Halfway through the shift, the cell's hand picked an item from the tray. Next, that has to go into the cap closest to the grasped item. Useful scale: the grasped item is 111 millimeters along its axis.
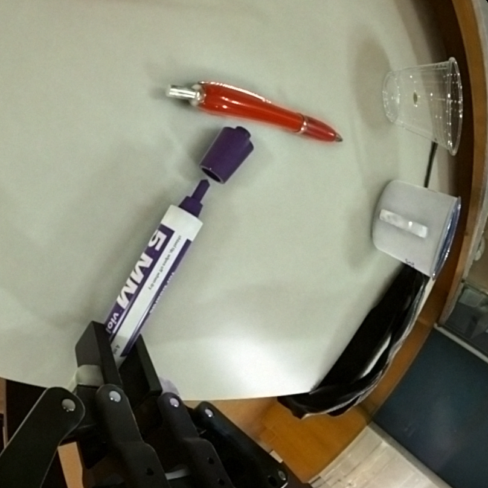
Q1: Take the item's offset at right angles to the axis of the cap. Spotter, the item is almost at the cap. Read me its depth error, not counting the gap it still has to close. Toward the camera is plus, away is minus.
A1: +4 mm
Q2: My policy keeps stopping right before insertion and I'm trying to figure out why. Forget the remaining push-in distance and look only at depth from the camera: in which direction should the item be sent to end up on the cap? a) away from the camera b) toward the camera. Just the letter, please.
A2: a
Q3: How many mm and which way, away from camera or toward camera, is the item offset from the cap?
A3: 4 mm toward the camera.
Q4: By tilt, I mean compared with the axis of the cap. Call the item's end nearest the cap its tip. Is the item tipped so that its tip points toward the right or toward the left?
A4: Its tip points toward the left.
